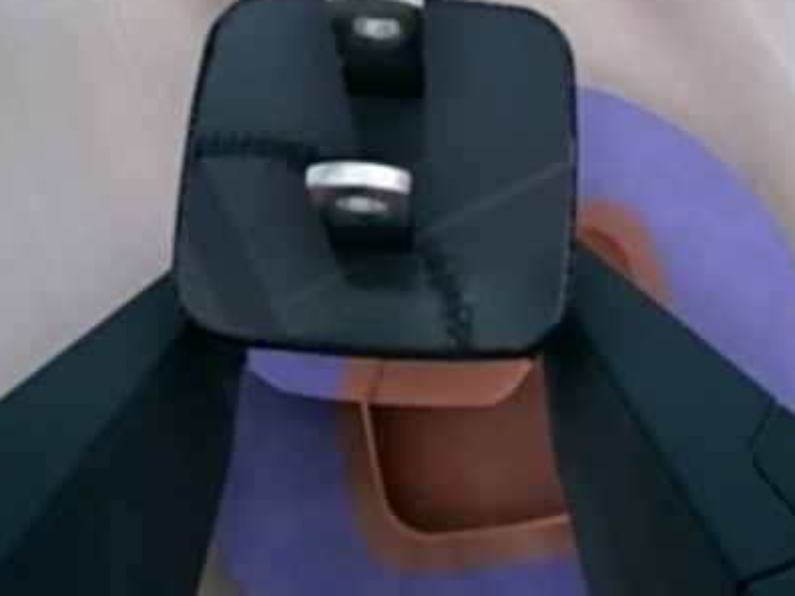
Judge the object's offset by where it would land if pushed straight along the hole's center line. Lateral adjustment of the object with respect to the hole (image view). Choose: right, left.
Right
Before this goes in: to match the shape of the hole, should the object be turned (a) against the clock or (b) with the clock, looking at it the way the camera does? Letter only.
a
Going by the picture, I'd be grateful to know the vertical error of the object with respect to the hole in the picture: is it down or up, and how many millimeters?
Up, 11.6 mm
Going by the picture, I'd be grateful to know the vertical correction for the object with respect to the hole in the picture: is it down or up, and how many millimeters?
Down, 11.6 mm
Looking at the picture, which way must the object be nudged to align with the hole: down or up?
Down
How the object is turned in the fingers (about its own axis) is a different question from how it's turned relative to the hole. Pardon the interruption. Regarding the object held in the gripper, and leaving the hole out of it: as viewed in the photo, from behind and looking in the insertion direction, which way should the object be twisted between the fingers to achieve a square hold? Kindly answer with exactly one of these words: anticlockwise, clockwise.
anticlockwise
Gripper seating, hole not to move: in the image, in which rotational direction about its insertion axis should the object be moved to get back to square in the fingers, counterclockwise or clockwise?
Counterclockwise
